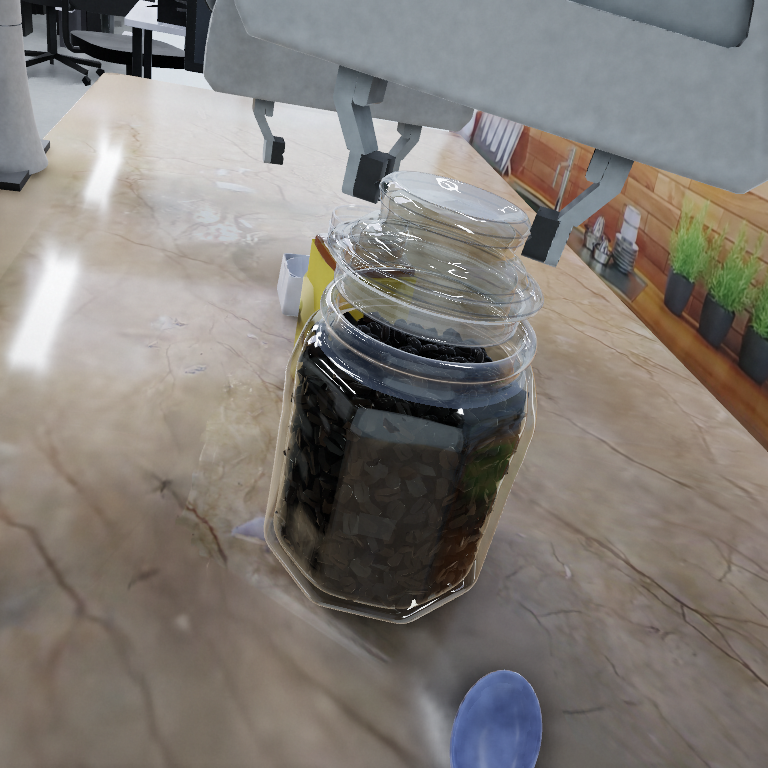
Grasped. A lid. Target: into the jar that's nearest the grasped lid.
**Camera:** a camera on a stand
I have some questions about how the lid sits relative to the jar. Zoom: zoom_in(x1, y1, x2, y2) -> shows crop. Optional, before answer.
zoom_in(230, 20, 650, 440)
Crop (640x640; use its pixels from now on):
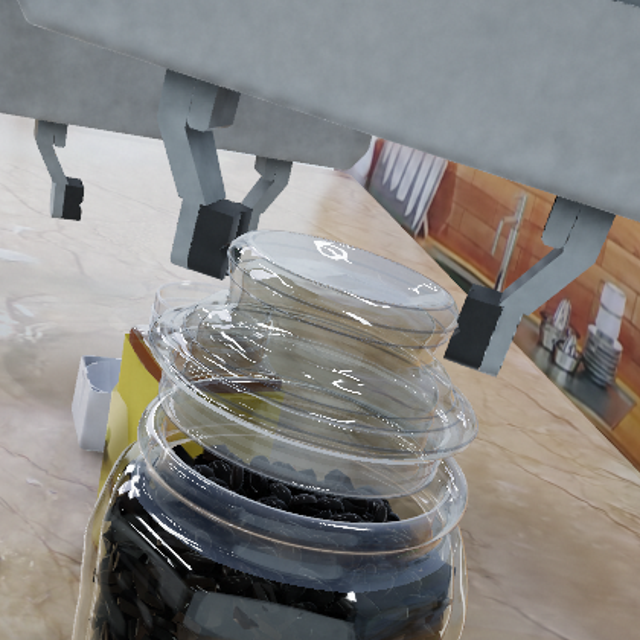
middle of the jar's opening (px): (307, 444)
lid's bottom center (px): (296, 430)
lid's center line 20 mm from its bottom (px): (318, 364)
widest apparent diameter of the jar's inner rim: 297 px
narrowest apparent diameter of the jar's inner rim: 122 px
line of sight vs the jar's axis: 66°
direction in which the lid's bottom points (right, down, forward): [-0.26, 0.84, 0.47]
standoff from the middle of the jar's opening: 4.3 mm
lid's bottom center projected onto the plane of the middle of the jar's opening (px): (293, 443)
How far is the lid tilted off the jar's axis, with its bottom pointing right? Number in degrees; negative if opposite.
-4
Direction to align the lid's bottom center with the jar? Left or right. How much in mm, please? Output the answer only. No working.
3.9 mm right
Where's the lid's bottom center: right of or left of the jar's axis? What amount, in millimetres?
3.9 mm left
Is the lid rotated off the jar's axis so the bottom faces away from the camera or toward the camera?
toward
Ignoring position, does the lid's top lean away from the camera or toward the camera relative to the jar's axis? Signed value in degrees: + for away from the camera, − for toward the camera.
3
